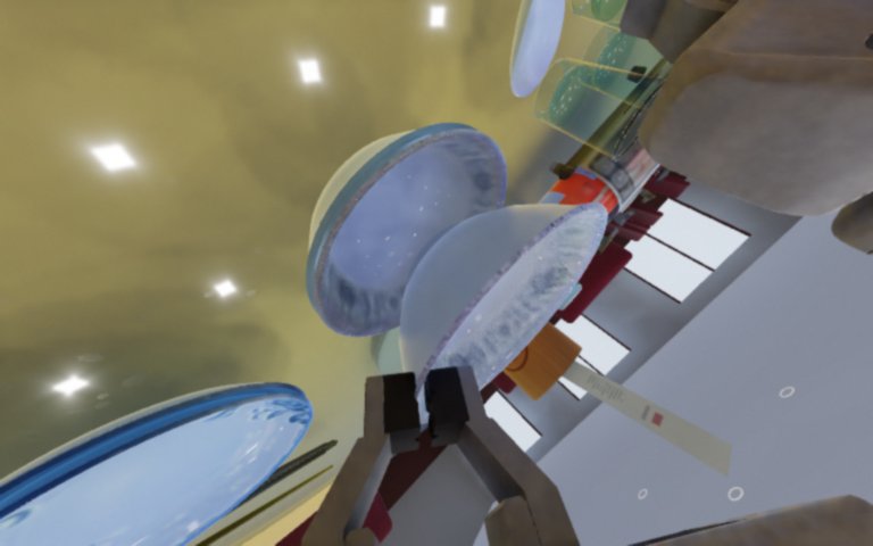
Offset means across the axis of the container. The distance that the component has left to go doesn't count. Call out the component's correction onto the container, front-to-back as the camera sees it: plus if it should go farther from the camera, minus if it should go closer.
-11.2 mm
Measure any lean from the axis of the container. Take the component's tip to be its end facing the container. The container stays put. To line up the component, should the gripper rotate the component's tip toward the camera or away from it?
Rotate the tip 6° toward the camera.
